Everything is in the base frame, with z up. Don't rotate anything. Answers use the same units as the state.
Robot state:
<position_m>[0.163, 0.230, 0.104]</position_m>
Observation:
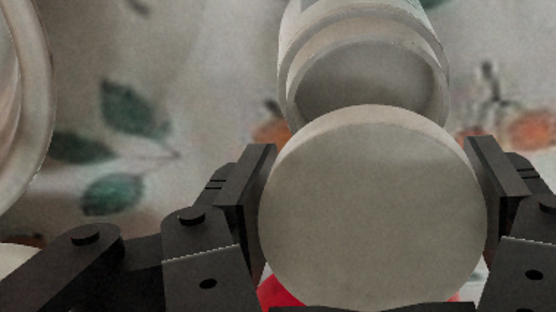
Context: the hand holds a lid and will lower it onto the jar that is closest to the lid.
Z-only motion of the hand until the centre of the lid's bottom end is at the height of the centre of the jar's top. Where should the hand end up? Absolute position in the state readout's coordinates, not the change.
[0.163, 0.230, 0.082]
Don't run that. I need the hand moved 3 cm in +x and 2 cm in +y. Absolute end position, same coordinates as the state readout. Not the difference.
[0.193, 0.250, 0.104]
